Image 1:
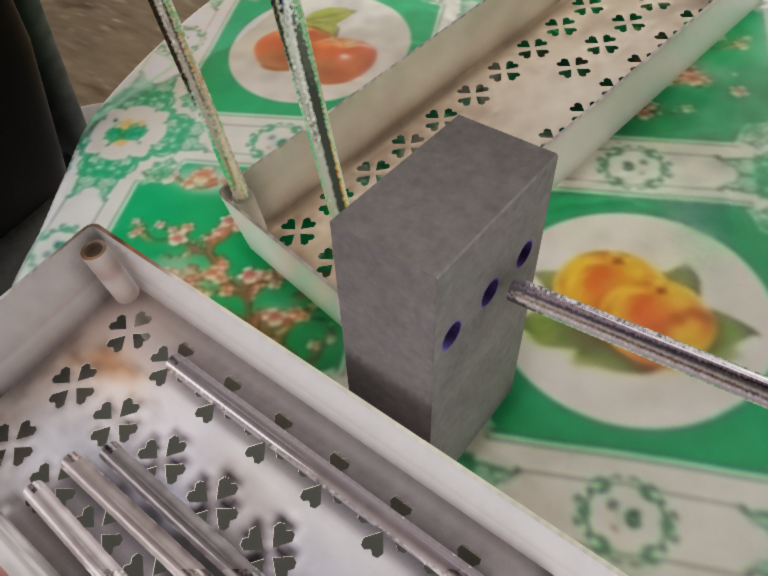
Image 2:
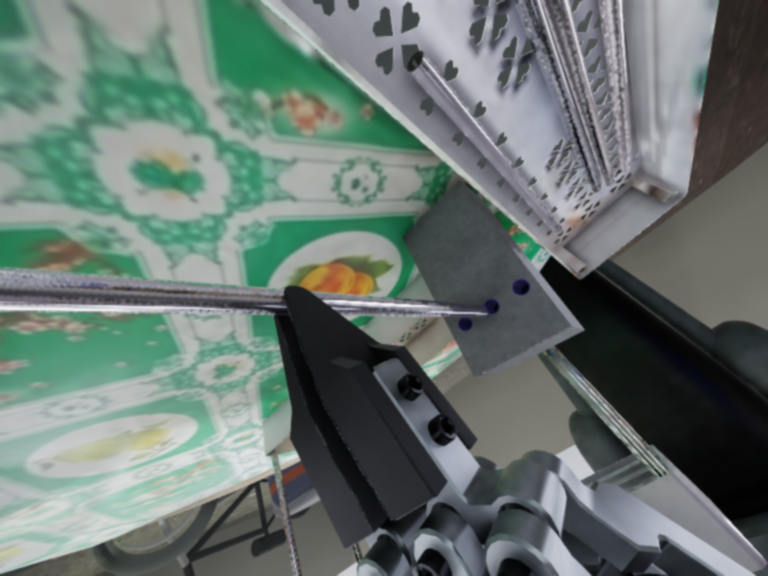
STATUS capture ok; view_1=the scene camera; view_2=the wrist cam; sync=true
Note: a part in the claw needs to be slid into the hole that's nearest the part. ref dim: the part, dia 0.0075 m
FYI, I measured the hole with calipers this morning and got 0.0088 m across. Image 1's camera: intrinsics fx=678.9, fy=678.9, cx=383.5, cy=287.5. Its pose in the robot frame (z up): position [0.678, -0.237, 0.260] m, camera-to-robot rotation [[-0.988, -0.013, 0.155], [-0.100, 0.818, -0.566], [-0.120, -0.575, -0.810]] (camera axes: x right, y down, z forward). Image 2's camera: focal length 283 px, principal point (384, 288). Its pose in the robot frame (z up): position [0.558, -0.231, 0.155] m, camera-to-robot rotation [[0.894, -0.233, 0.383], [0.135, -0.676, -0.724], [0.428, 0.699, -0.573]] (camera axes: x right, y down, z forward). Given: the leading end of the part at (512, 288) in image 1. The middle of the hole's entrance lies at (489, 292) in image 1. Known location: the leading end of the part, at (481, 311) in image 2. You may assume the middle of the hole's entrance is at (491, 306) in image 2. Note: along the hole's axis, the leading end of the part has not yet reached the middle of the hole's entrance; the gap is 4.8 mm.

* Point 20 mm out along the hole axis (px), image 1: (550, 324)
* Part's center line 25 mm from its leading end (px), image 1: (593, 321)
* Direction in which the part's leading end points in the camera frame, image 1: [-0.82, -0.37, 0.44]
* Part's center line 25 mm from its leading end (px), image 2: (460, 310)
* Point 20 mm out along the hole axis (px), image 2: (476, 302)
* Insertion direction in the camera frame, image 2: [0.69, 0.16, 0.71]
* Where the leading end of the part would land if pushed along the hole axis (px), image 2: (485, 311)
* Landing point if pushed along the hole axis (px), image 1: (498, 281)
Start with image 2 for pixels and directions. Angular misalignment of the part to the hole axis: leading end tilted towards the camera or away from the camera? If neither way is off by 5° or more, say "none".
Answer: none
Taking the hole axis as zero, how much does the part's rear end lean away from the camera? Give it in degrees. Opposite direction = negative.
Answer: 0
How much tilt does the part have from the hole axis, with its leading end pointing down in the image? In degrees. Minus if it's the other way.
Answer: -5
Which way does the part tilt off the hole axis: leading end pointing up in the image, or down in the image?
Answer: Up
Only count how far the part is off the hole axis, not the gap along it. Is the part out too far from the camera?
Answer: Yes
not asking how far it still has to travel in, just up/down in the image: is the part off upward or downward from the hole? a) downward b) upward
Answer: a
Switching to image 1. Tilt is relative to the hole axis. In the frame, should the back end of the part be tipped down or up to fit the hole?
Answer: down
